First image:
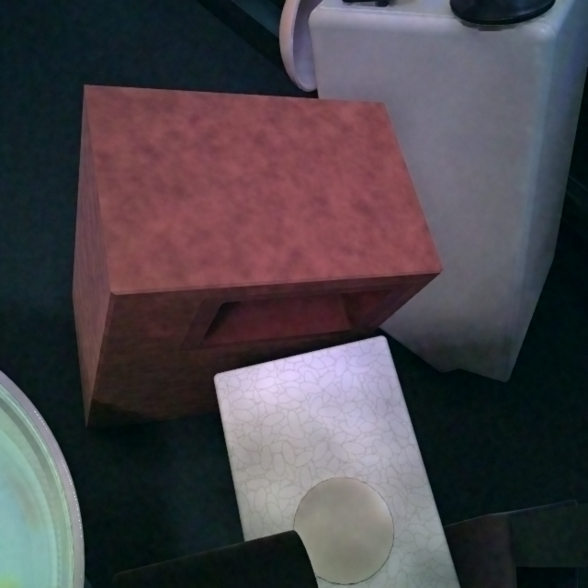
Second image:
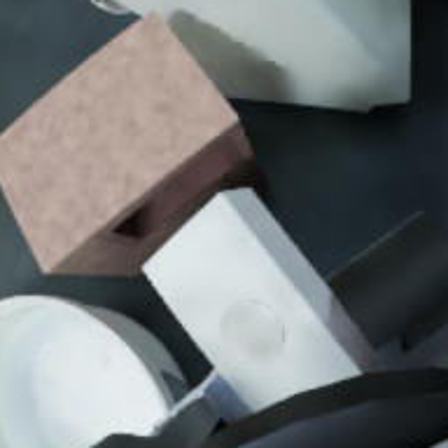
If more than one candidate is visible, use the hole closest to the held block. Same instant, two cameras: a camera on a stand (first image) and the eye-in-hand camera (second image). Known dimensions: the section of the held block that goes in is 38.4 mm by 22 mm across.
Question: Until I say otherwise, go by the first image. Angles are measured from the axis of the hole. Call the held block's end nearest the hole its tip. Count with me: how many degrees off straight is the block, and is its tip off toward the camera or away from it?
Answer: 2 degrees, toward the camera.

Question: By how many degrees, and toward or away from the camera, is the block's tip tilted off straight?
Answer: 2 degrees, toward the camera.

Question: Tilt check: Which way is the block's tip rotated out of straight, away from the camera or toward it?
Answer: The tip is rotated 2° toward the camera.

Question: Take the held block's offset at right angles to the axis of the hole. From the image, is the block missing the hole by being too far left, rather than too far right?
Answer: Yes

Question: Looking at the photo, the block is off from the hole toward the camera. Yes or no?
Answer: No
